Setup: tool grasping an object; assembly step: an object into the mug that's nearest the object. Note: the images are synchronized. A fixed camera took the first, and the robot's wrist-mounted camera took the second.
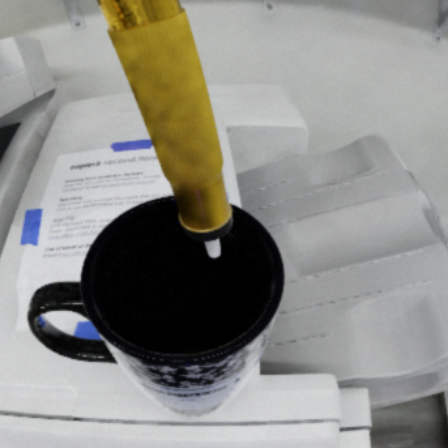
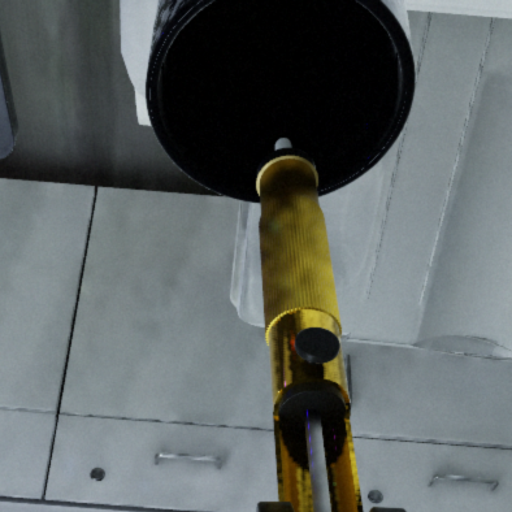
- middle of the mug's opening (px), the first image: [180, 264]
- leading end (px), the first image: [214, 253]
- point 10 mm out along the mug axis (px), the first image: [178, 249]
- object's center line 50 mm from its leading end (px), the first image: [189, 154]
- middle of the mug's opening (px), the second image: [277, 103]
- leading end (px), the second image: [283, 144]
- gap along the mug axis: 1.6 mm
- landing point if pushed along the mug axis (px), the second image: [283, 141]
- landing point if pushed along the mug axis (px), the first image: [214, 255]
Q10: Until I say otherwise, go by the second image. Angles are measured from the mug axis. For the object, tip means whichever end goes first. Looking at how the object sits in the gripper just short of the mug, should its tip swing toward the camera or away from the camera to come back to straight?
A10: Its tip should swing 7.5° toward the camera.
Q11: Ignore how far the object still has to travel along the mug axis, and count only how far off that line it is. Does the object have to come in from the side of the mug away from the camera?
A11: Yes
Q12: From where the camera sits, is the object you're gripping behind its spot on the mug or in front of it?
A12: Behind
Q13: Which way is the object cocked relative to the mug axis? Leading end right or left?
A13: left
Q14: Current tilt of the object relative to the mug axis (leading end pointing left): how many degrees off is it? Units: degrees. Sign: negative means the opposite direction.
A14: +3.2
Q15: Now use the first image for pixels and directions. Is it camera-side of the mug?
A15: No.
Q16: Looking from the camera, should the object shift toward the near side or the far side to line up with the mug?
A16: Near side
